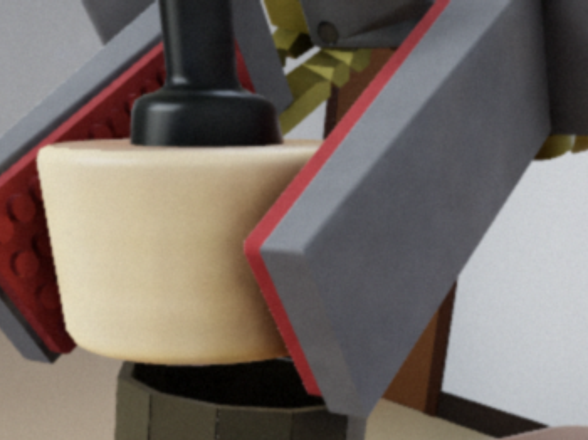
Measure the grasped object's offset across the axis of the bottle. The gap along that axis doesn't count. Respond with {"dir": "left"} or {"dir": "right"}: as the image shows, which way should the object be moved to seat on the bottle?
{"dir": "right"}
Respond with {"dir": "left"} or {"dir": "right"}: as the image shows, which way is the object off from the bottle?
{"dir": "left"}
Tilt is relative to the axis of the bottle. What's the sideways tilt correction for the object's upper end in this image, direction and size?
Right, 9°
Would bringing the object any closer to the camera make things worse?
No
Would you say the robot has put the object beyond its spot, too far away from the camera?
Yes
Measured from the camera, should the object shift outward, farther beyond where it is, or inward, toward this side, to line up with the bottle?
Inward
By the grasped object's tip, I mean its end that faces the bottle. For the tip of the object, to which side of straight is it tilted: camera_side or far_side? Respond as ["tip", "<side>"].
["tip", "far_side"]
